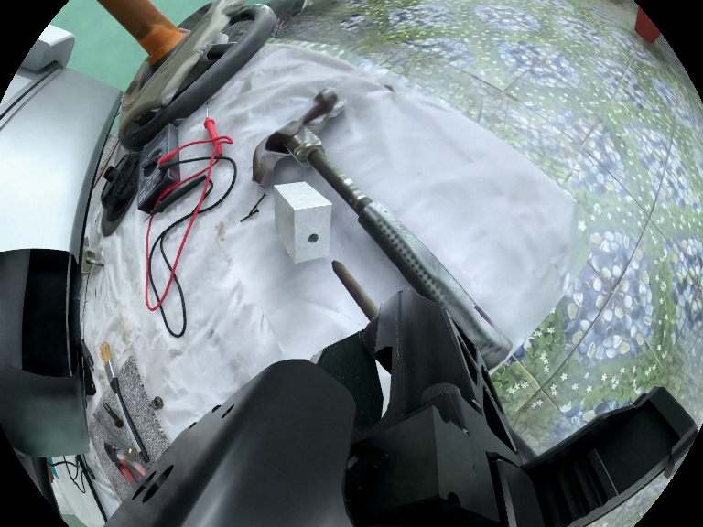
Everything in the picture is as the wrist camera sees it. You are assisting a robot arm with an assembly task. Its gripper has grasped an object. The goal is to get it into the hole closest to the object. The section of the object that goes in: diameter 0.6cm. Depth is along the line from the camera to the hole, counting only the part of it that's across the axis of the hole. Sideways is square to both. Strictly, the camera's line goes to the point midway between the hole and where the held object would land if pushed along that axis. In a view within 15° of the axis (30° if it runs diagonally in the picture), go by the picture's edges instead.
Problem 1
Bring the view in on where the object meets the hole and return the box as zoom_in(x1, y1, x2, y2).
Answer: zoom_in(290, 200, 390, 300)
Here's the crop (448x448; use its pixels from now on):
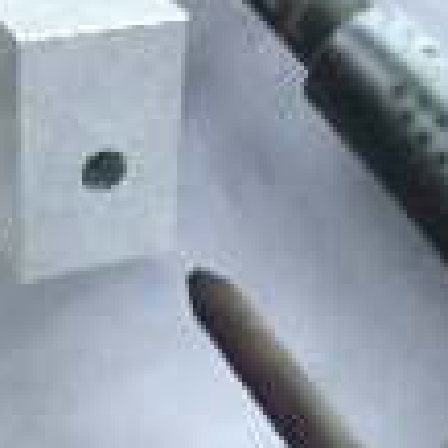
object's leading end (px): [198, 278]
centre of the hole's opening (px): [104, 170]
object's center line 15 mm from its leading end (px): [249, 347]
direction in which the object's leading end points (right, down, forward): [-0.42, -0.49, 0.76]
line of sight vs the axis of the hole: 37°
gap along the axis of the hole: 32.7 mm
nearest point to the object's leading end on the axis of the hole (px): [210, 298]
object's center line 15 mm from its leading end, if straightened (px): [260, 352]
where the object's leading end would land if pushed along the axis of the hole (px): [92, 152]
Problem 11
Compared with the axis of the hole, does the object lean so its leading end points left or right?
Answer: right
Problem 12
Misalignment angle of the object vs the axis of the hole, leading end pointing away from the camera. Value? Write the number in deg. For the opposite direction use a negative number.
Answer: 6
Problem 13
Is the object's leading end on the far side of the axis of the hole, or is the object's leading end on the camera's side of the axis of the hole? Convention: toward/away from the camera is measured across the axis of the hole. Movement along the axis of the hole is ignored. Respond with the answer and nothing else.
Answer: camera's side
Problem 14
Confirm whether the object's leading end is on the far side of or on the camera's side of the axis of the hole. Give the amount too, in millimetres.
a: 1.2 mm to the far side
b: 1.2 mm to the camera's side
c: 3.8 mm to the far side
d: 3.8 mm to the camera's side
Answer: d
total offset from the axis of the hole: 3.8 mm
